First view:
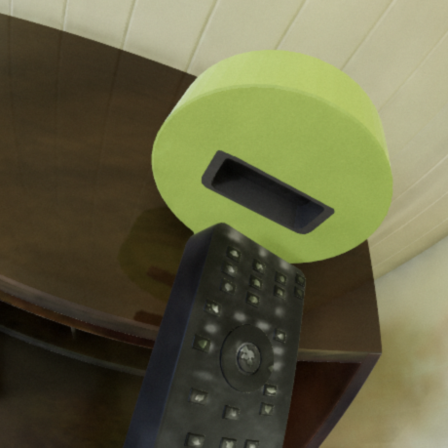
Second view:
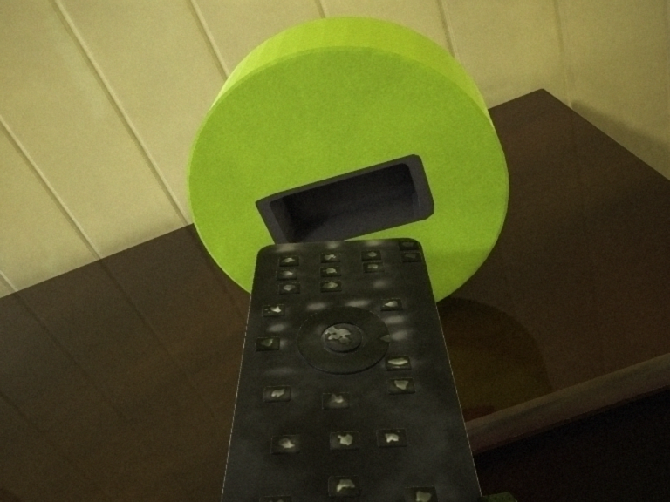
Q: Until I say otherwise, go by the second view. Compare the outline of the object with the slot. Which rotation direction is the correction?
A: Counterclockwise
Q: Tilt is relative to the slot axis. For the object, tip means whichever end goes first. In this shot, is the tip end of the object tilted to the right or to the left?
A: It's tilted to the left.
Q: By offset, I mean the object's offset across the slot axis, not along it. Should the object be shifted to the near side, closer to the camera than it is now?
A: Yes
